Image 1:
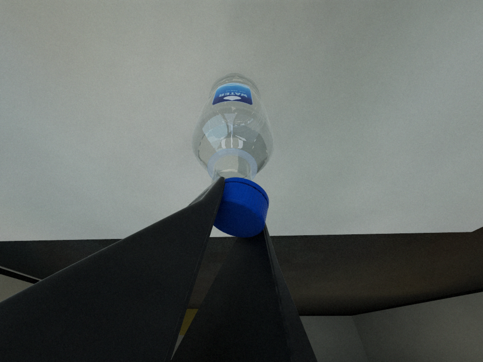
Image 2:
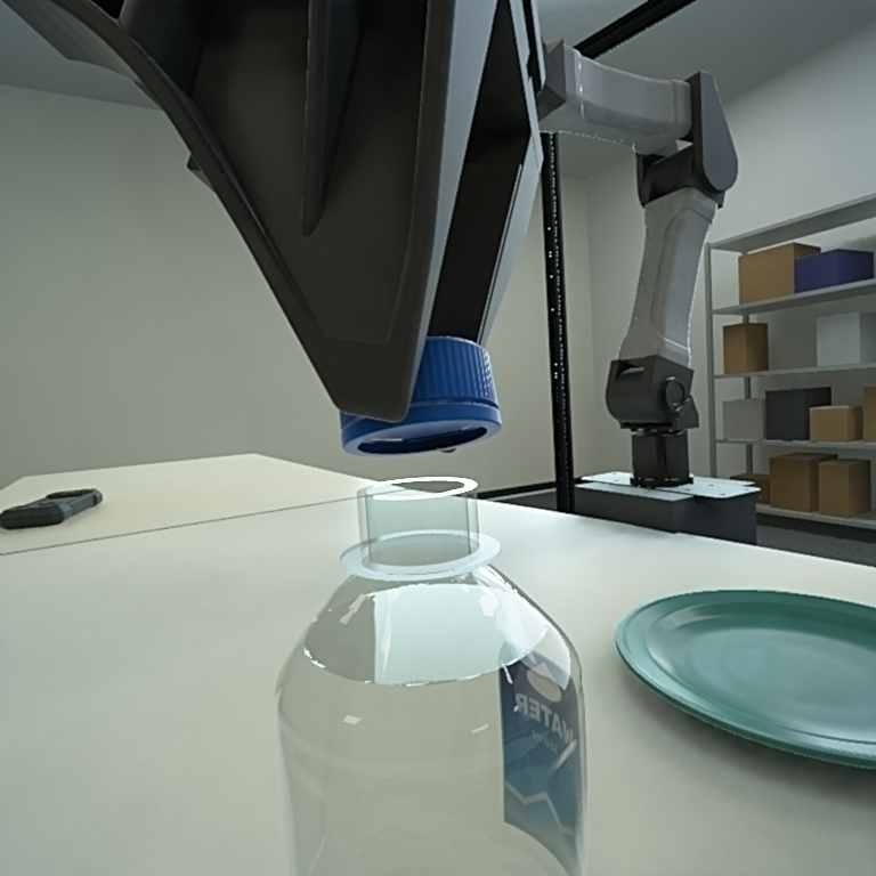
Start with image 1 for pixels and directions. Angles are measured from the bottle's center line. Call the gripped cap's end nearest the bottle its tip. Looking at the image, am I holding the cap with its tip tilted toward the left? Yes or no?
No
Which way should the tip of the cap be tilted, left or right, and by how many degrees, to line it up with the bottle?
Left, 15 degrees
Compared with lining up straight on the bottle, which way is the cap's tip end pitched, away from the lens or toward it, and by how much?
Away from the lens, 4°
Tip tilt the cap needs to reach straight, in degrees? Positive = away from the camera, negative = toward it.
-4°
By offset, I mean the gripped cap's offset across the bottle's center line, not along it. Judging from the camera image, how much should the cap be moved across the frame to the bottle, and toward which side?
5.6 mm toward the left
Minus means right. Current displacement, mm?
-5.6 mm
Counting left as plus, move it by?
5.6 mm
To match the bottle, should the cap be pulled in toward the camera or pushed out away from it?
Pulled in
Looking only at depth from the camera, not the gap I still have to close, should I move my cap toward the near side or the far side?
Toward the near side.
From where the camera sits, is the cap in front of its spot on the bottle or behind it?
behind
